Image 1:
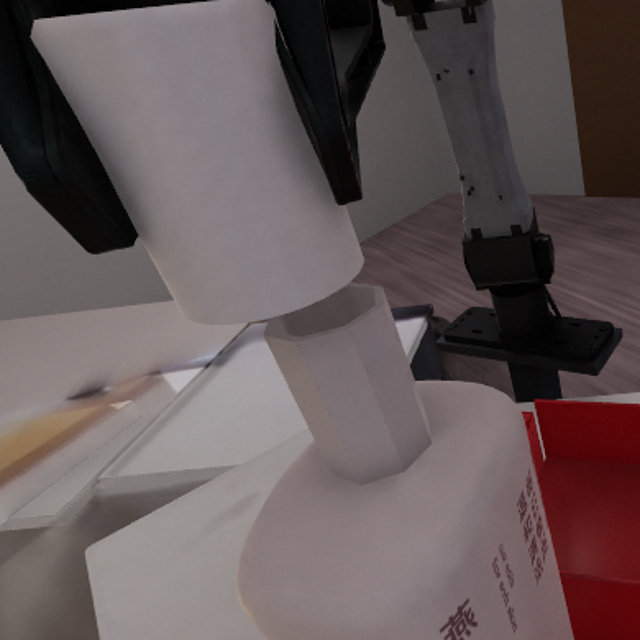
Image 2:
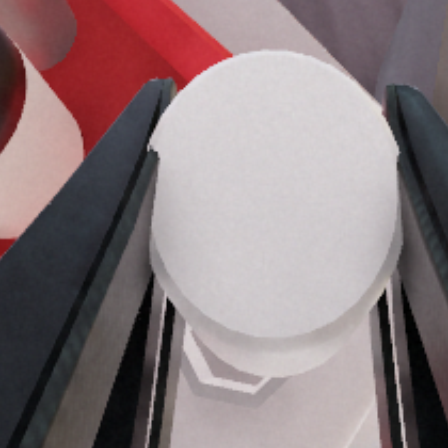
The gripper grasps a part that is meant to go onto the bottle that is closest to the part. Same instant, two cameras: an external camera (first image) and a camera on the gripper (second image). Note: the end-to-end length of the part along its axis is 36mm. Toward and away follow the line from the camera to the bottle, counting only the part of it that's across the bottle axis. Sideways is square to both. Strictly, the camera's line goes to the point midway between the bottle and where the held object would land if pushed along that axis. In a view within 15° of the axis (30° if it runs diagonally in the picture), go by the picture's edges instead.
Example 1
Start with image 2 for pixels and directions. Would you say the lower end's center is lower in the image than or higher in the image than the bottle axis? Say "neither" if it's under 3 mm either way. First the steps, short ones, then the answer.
Lower end at [273, 246], bottle at [239, 307]
Gap along the axis ≈ 9.7 mm
Pushed straight on, it lands at [273, 254]
Its miss has a component of 52.8 px up in the image
Scale that way ≈ 8.95 px/mm
Offset = 52.8 / 8.95 = 5.9 mm
So: Higher

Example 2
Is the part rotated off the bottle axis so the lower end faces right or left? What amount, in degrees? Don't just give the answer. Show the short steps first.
Lower end at [273, 246]
30 mm back along its center line: [272, 196]
If it were straight, that would be at [276, 212]
The difference has a component of 3.6 px left
At about 10.2 px/mm, that's 3.6 / 10.2 = 0.4 mm
Its top leans asin(0.4 / 30) = 1° that way, so its lower end points right
So: Right, 1°

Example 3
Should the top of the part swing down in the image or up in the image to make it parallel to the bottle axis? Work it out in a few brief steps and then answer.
Lower end at [273, 246]
30 mm back along its center line: [272, 196]
If it were straight, that would be at [276, 212]
The difference has a component of 16.7 px up in the image
At about 11.77 px/mm, that's 16.7 / 11.77 = 1.4 mm
Its top leans asin(1.4 / 30) = 3° that way, so its lower end points down in the image
So: Down

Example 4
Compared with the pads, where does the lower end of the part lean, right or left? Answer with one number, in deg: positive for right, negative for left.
0
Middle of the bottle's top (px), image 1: [325, 309]
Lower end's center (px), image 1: [276, 278]
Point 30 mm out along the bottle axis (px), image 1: [252, 130]
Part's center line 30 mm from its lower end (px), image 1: [182, 64]
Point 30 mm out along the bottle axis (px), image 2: [231, 293]
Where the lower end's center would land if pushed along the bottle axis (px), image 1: [300, 332]

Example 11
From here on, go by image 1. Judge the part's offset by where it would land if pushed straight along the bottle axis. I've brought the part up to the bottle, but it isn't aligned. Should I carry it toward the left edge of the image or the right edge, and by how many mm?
The right edge, 4.9 mm

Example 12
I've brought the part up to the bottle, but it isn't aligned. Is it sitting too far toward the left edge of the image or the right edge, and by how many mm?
The left edge, 4.9 mm
